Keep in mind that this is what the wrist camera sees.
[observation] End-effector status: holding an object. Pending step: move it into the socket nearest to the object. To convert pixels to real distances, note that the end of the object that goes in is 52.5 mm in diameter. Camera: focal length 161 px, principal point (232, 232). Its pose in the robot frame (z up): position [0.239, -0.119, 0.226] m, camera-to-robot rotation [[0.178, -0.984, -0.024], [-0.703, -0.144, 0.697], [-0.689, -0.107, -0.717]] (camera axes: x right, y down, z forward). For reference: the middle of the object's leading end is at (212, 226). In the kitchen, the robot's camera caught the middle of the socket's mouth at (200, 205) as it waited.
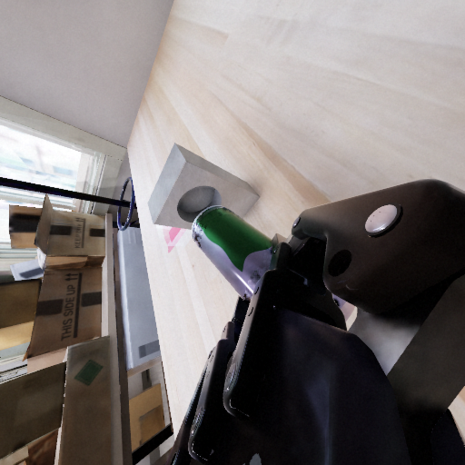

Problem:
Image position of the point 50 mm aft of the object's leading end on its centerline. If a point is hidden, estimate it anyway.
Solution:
(241, 252)

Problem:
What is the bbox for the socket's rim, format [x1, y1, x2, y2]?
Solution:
[177, 185, 221, 222]

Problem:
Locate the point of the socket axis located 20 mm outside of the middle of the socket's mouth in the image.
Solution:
(206, 216)

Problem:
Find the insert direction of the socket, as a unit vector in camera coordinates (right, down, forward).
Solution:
[-0.45, -0.71, 0.54]

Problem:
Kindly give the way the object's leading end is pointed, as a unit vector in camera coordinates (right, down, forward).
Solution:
[-0.61, -0.50, 0.61]

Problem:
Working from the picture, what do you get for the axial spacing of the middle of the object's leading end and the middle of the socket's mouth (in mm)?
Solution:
36.5 mm

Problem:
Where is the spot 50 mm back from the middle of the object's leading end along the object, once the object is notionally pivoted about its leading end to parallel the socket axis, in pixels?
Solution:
(232, 263)

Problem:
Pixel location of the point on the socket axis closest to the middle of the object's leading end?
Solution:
(211, 226)

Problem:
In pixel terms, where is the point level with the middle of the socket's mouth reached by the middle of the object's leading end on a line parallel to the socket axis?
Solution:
(200, 205)

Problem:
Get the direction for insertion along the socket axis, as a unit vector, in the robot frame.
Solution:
[0.61, 0.79, 0.00]

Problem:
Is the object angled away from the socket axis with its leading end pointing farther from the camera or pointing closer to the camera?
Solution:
Farther

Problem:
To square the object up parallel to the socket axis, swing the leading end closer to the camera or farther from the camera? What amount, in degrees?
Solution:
Closer, 8 deg

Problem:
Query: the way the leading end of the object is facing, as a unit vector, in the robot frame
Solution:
[0.37, 0.93, 0.03]

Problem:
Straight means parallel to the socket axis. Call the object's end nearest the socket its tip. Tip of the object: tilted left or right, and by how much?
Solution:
Left by 13°

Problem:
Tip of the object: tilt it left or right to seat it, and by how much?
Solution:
Right by 13°
